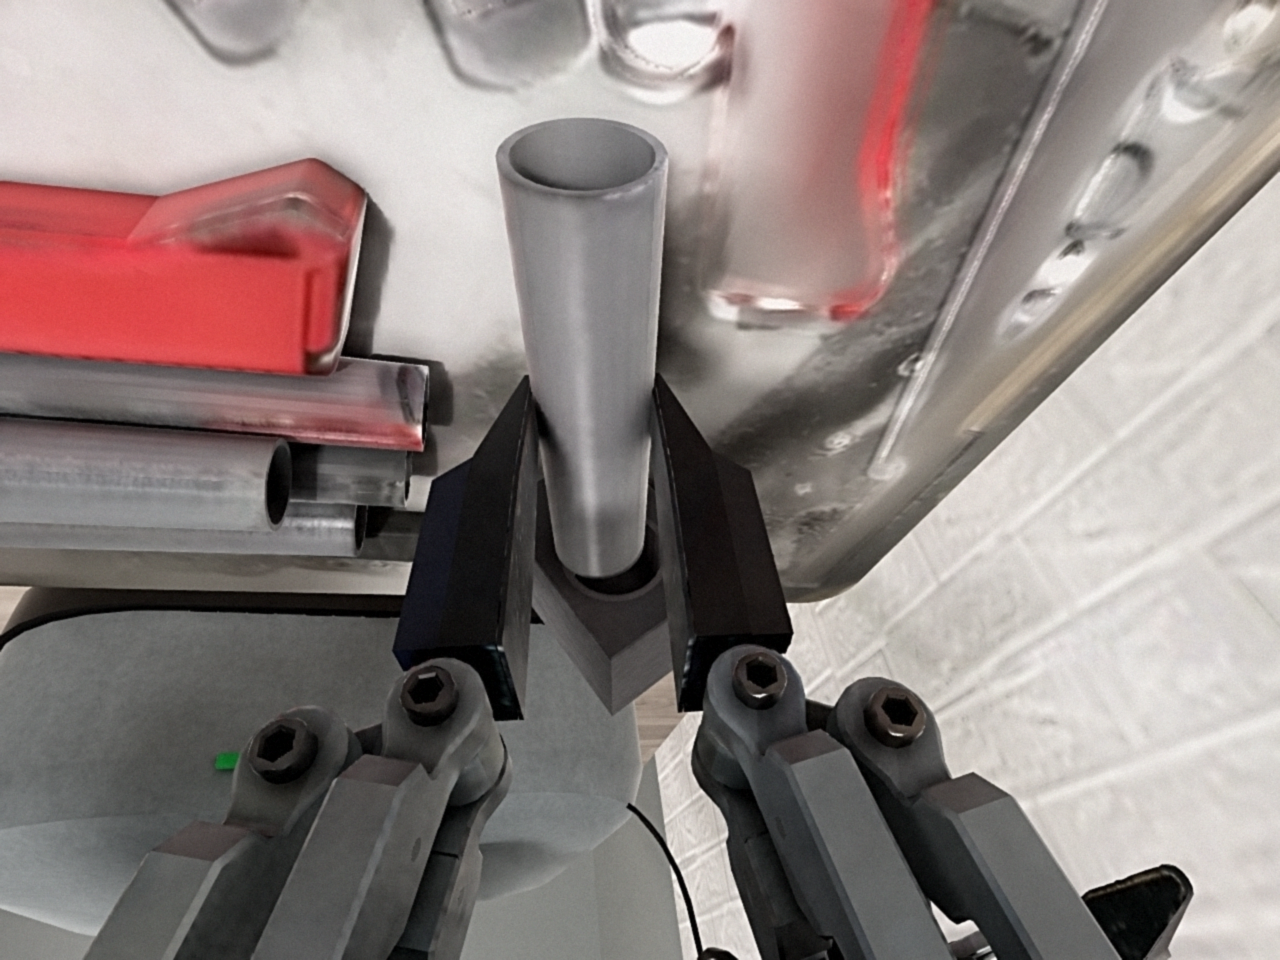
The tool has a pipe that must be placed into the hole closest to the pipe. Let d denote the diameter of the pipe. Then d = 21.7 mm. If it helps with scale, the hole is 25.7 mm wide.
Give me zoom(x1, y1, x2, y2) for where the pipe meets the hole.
zoom(390, 230, 850, 690)
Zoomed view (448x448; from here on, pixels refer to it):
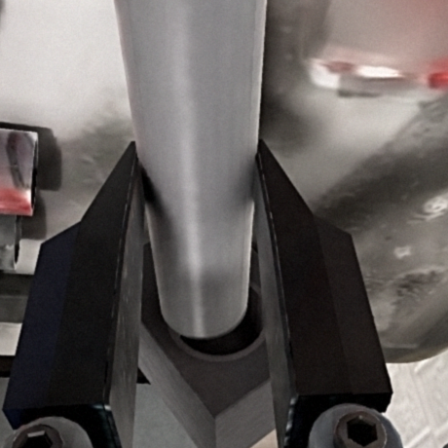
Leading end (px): (204, 301)
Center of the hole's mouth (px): (219, 314)
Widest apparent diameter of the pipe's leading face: 87 px
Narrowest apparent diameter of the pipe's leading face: 73 px
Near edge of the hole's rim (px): (220, 355)
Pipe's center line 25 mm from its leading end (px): (201, 239)
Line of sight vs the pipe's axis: 32°
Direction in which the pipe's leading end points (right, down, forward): [-0.03, 0.61, 0.79]
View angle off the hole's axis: 32°
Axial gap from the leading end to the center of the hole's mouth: 15.4 mm
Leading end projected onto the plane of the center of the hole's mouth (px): (205, 333)
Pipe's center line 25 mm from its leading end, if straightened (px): (201, 237)

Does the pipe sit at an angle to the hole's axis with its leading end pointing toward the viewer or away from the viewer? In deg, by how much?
1° away

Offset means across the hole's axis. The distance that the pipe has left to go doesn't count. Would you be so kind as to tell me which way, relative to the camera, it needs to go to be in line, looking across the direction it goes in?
Away from the camera

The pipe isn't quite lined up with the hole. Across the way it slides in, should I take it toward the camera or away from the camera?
away

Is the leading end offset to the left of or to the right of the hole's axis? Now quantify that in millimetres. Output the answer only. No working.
3.9 mm left

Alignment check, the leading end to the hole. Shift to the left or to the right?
Right
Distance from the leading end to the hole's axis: 7.1 mm
